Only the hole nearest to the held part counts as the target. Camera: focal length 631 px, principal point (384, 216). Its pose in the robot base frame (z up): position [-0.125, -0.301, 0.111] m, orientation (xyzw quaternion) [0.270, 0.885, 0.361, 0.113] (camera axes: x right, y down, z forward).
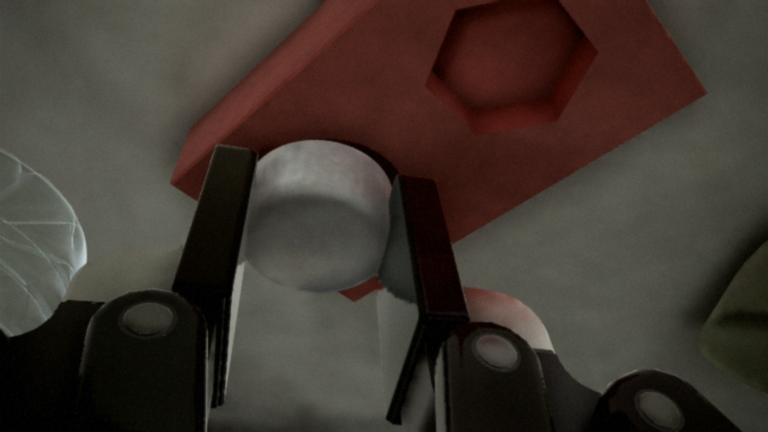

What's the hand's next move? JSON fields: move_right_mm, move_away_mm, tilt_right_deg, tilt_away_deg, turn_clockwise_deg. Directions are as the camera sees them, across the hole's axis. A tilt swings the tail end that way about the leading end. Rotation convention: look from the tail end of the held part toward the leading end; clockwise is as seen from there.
{"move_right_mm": 2.4, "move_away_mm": 4.3, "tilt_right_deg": 0, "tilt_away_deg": 0, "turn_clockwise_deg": 0}
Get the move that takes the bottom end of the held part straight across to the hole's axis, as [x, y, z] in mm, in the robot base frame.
[1.1, 4.8, 0.0]
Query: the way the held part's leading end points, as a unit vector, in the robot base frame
[0.00, 0.00, -1.00]
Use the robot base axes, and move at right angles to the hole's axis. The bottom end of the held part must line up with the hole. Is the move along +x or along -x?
+x
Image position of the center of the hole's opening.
(332, 197)
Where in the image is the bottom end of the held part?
(320, 197)
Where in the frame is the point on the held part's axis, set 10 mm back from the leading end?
(315, 236)
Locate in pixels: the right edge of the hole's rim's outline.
(404, 204)
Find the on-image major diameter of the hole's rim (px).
146
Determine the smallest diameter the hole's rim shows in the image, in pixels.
106
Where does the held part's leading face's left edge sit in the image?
(246, 190)
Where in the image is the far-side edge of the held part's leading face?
(315, 247)
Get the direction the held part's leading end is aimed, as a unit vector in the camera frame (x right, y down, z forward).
[0.01, -0.70, 0.72]
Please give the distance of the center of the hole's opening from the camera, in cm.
12.6 cm
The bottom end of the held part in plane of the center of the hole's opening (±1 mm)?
No
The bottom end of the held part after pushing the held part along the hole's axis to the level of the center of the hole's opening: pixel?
(322, 179)
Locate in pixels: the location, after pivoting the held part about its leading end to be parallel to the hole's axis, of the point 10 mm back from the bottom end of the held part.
(315, 236)
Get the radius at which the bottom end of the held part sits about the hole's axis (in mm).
4.9
